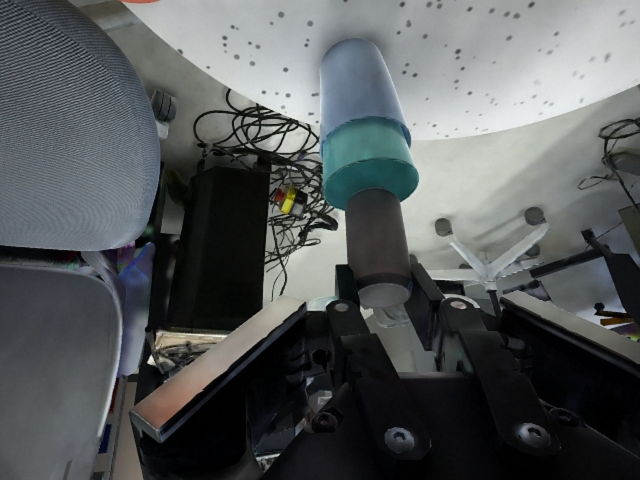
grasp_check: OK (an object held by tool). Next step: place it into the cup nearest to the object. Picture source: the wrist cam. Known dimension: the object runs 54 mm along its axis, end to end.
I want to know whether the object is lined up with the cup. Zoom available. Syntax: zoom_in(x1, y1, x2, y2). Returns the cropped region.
zoom_in(230, 80, 490, 340)
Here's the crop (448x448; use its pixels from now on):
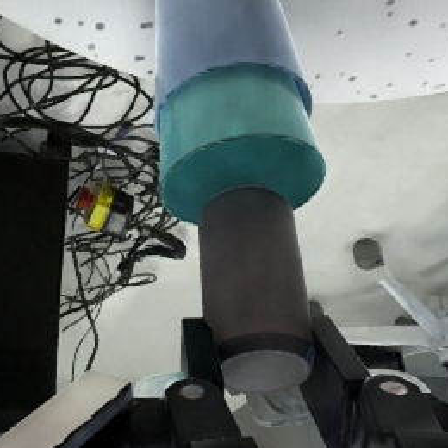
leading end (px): (244, 211)
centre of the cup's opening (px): (242, 186)
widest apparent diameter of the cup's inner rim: 159 px
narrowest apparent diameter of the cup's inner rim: 88 px
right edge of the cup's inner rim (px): (321, 171)
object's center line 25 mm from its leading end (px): (251, 279)
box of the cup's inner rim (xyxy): [164, 135, 321, 227]
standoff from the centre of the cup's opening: 4 mm
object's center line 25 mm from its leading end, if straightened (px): (256, 286)
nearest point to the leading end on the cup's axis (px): (244, 199)
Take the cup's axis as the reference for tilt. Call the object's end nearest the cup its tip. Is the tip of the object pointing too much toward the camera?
No
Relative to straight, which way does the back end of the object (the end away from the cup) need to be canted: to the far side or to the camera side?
Far side
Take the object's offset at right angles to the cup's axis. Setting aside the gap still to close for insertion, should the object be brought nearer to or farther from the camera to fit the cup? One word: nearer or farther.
nearer
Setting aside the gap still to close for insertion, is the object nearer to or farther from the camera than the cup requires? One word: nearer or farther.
farther
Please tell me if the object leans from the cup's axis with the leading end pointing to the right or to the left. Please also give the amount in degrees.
2.4 degrees right
